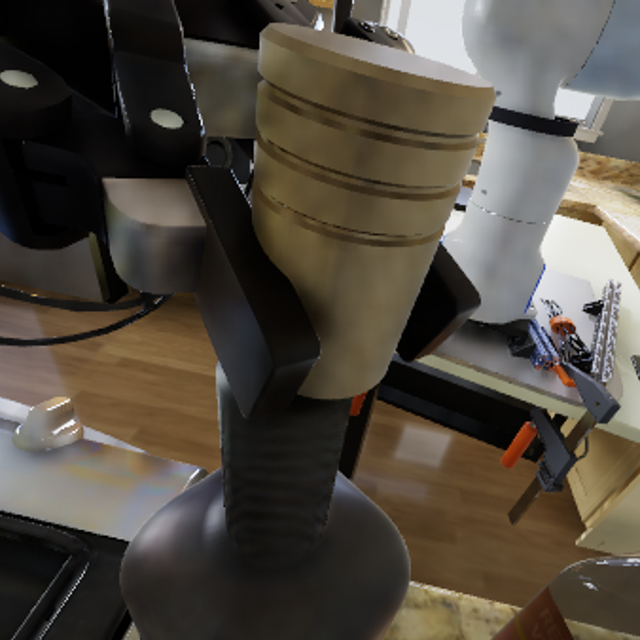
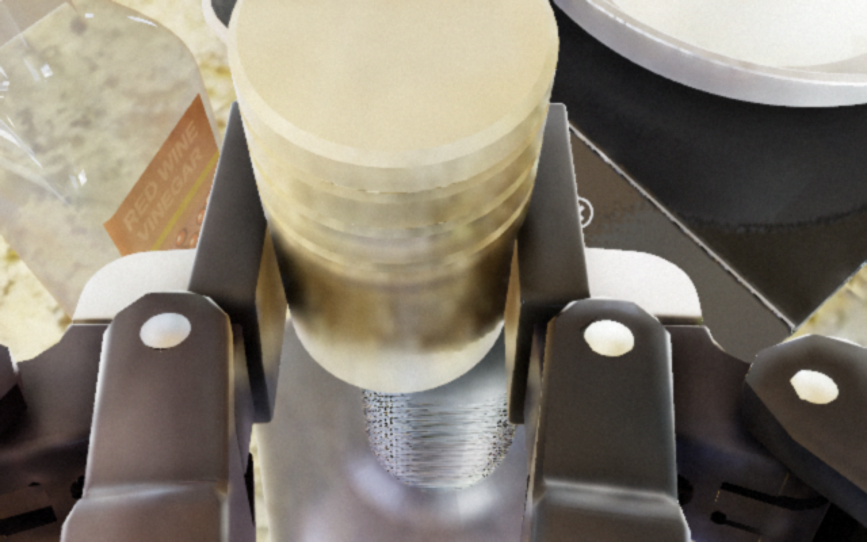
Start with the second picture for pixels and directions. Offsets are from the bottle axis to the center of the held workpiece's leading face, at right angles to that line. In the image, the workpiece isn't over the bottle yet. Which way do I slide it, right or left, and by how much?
Right, 7.2 mm

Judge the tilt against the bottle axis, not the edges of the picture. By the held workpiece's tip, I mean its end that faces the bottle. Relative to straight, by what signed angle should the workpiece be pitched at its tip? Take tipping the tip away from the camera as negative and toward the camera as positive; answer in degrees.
-6°

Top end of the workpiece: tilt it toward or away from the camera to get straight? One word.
toward

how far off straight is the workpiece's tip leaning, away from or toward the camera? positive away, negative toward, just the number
-6°
